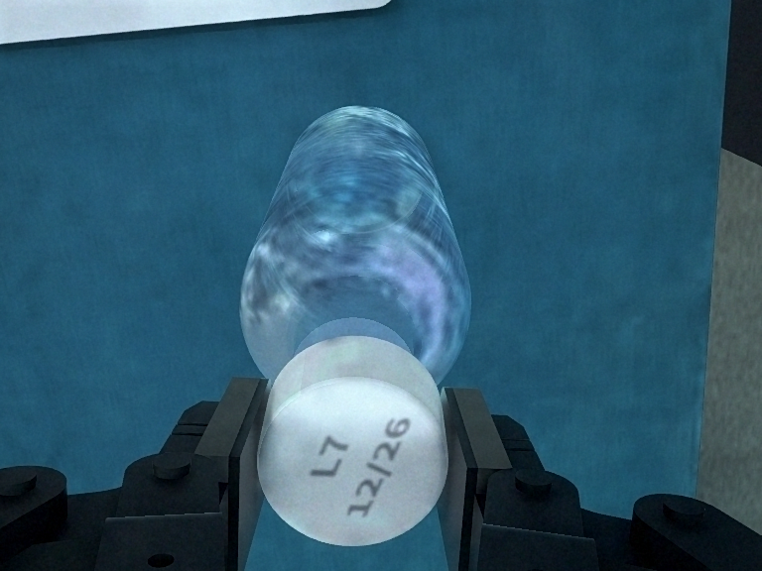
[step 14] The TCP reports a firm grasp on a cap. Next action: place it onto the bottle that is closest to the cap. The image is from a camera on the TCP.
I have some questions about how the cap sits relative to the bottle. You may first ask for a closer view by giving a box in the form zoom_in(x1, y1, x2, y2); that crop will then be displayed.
zoom_in(180, 200, 530, 550)
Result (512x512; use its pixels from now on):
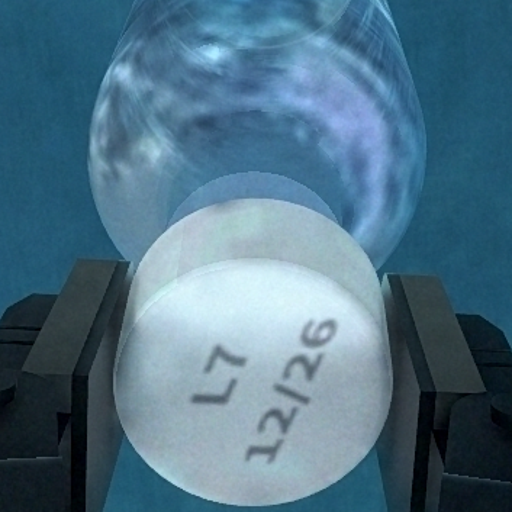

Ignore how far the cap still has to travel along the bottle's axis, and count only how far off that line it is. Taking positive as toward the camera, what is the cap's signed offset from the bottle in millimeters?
+1.9 mm

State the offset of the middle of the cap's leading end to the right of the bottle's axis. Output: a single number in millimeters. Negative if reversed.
0.4

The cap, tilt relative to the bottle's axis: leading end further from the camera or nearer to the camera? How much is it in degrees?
further, 1°

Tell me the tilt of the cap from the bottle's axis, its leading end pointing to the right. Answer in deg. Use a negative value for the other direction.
0
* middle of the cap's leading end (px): (256, 316)
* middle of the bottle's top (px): (254, 257)
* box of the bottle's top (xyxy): [163, 173, 344, 336]
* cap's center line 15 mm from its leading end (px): (254, 378)
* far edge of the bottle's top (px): (253, 338)
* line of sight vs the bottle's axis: 26°
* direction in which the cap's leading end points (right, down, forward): [-0.02, -0.32, 0.95]
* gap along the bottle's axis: 20.5 mm
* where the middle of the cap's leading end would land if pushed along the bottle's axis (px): (256, 245)
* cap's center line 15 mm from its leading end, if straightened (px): (255, 380)
